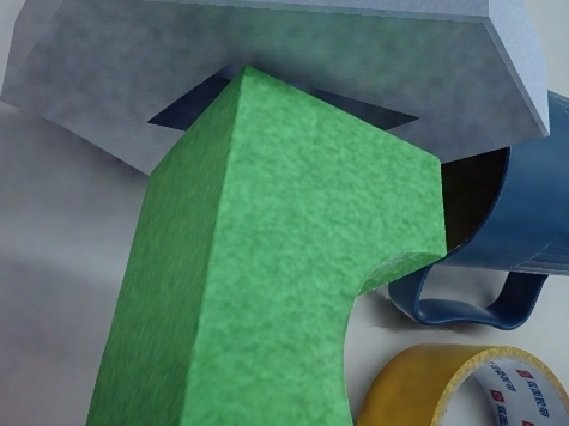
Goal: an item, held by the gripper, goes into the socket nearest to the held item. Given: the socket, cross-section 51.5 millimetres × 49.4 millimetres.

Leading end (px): (287, 163)
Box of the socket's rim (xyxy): [144, 63, 421, 158]
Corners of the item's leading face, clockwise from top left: (245, 61), (441, 157), (317, 234), (148, 168)
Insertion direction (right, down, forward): [0.06, -0.96, 0.29]
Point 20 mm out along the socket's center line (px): (271, 198)
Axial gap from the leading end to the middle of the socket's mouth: 13.0 mm
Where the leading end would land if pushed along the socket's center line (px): (290, 110)

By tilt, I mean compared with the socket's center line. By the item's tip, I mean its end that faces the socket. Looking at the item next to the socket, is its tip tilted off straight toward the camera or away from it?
Its tip is tilted off away from the camera.

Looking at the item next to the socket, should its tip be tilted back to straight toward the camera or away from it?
Its tip should be tilted back toward the camera.

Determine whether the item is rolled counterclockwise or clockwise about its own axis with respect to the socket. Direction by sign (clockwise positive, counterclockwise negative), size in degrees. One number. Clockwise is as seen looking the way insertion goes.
-1

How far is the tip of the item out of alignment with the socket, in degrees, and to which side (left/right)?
3 degrees, right

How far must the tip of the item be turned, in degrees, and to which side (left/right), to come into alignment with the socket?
3 degrees, left

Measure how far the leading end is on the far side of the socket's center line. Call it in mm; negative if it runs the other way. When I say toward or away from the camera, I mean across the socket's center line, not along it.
-8.0

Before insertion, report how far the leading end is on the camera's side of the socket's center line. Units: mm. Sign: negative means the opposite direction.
8.0

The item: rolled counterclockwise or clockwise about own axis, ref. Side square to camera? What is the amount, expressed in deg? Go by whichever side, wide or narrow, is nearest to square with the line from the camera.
29 degrees clockwise

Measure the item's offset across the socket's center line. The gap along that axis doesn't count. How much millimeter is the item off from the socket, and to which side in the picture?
3.4 mm to the right

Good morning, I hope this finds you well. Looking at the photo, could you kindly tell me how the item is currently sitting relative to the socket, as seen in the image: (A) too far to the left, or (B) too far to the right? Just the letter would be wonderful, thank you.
B
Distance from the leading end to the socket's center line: 8.7 mm
